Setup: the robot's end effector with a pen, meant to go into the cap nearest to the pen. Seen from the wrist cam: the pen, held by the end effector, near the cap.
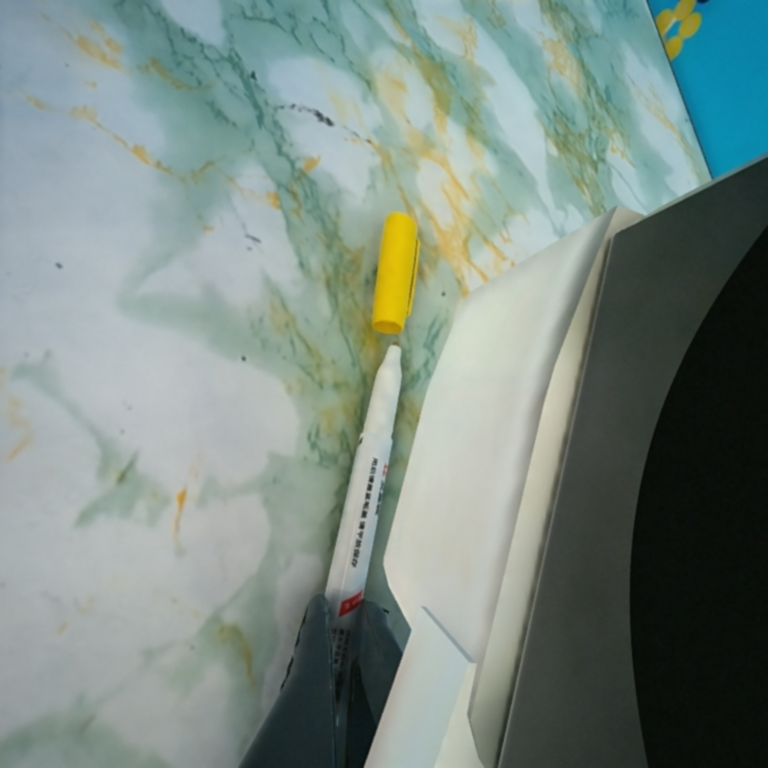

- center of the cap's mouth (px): [387, 327]
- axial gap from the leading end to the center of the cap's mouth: 5 mm
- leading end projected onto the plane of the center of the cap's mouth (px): [397, 328]
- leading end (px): [396, 341]

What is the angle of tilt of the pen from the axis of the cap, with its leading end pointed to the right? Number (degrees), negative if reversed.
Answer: 4

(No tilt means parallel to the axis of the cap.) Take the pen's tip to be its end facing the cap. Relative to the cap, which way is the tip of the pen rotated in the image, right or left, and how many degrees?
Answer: Right, 4 degrees
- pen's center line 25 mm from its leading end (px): [381, 413]
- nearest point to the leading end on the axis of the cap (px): [385, 340]
